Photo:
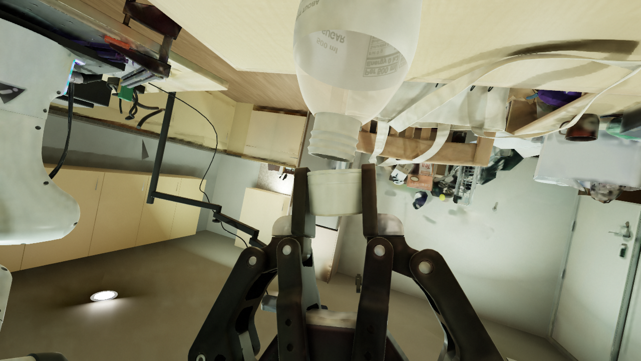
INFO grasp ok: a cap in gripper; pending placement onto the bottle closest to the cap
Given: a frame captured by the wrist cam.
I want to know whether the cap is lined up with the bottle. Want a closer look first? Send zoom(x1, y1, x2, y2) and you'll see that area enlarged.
zoom(280, 140, 400, 260)
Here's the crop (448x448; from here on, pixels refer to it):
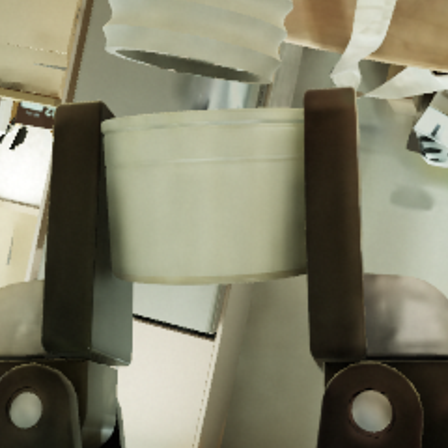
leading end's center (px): (207, 117)
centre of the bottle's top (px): (187, 66)
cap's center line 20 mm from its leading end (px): (214, 250)
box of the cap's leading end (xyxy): [100, 107, 316, 125]
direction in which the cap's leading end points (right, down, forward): [-0.05, -1.00, 0.03]
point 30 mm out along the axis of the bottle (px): (146, 265)
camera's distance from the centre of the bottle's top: 13.1 cm
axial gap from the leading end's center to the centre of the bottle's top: 7 mm
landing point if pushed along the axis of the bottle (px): (216, 73)
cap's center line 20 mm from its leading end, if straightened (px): (180, 247)
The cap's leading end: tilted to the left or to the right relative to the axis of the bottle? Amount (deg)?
left, 14°
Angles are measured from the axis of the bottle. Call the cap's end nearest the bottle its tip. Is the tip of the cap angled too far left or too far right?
Too far left
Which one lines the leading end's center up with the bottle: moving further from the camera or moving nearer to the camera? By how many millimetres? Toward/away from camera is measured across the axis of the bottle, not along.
Unclear from this view: probably between 7 mm nearer and 5 mm further. I'd look again from closer, or from another side.
